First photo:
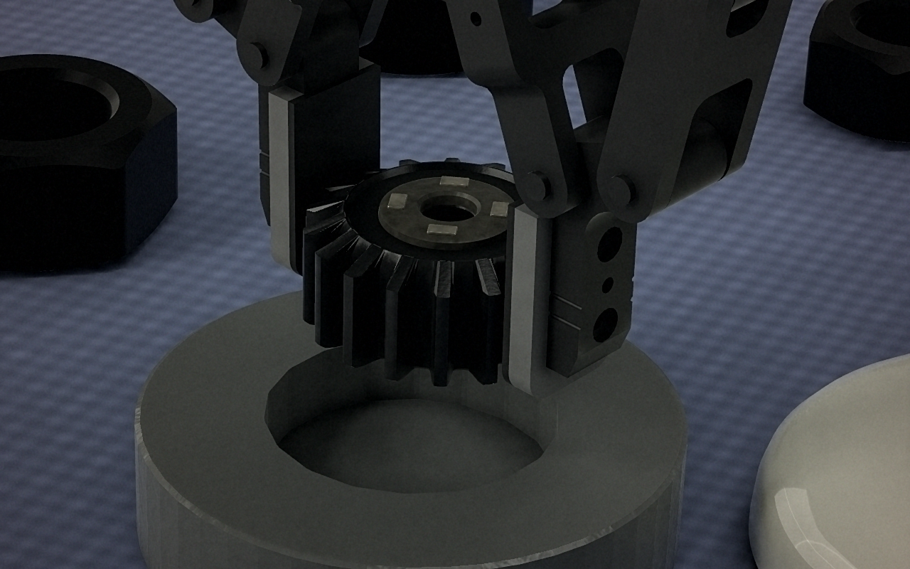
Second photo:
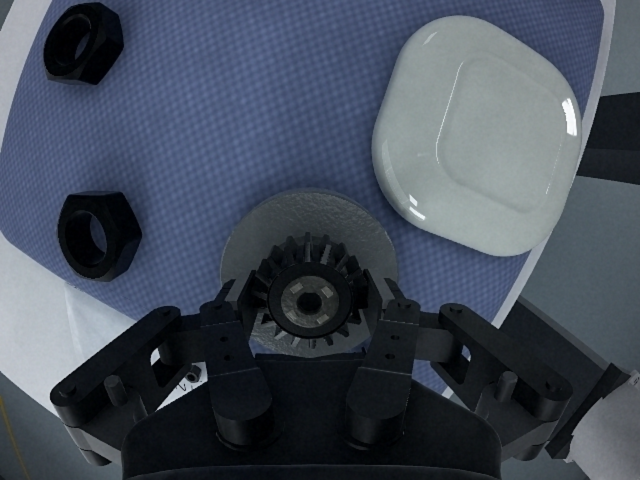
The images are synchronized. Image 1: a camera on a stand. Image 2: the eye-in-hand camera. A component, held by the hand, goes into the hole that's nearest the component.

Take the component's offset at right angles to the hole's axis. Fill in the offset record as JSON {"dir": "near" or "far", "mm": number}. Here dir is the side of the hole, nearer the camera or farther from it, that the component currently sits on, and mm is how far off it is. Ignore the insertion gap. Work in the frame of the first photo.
{"dir": "far", "mm": 4.9}

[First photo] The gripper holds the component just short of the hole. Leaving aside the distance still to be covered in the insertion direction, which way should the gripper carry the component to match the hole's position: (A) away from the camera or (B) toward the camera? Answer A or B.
B

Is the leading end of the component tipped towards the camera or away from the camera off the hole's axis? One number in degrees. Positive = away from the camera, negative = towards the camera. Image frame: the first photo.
0.6

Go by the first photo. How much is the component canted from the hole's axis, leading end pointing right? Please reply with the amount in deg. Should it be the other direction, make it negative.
0.2
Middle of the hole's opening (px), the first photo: [411, 412]
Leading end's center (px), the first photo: [445, 315]
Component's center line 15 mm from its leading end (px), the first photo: [447, 243]
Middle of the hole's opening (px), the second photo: [309, 283]
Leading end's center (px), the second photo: [310, 283]
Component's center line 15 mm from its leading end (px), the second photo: [310, 296]
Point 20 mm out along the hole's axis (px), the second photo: [308, 298]
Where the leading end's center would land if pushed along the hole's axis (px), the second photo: [310, 271]
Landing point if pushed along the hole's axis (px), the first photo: [442, 399]
